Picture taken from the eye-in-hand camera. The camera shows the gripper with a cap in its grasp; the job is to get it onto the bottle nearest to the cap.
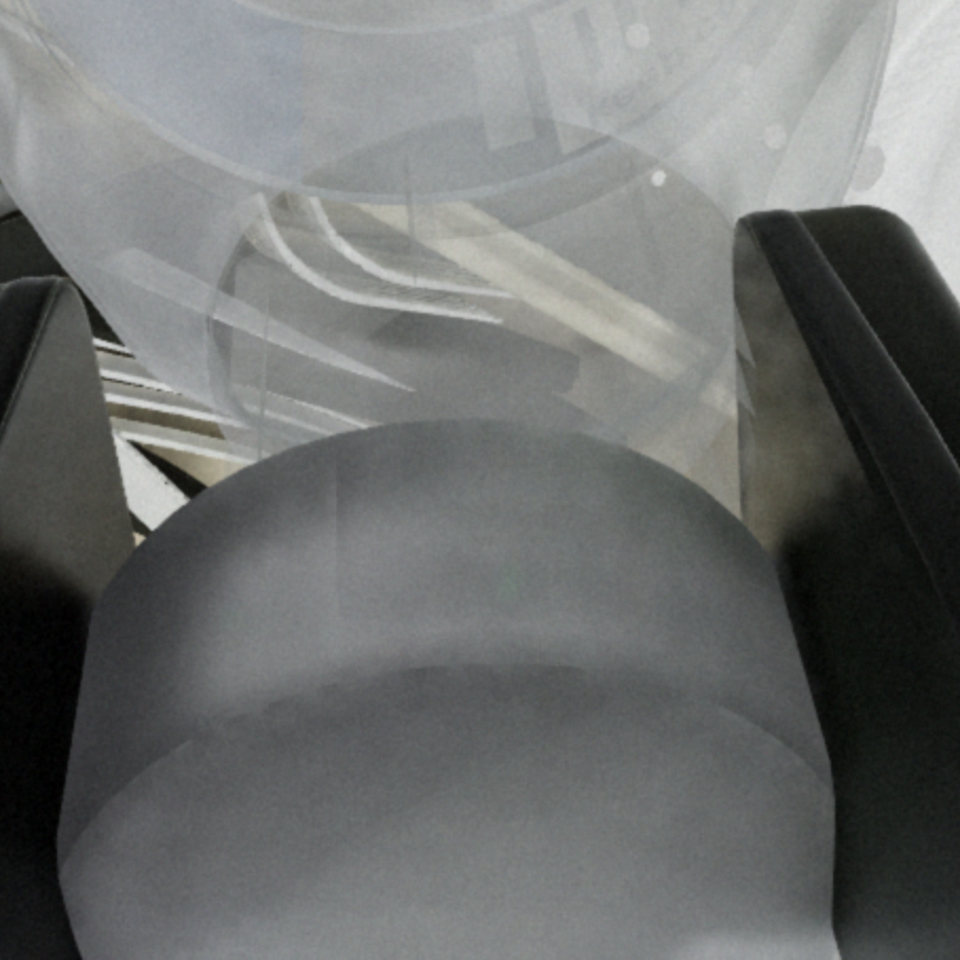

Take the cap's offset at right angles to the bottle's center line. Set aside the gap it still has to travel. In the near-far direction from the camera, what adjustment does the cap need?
Move it nearer the camera.
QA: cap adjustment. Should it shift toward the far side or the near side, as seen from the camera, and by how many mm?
Near side, 7 mm
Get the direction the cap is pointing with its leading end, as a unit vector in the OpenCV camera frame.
[-0.08, -0.55, 0.83]
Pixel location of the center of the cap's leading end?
[439, 673]
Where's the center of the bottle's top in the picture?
[499, 492]
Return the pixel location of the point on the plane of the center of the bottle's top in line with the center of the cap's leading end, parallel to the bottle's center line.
[435, 624]
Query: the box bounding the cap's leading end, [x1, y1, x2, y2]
[79, 404, 789, 886]
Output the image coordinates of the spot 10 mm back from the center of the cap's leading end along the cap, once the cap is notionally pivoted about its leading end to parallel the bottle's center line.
[458, 890]
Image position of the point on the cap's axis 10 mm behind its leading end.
[456, 892]
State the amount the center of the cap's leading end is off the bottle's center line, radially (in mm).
8 mm
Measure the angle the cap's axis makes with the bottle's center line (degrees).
0.7°
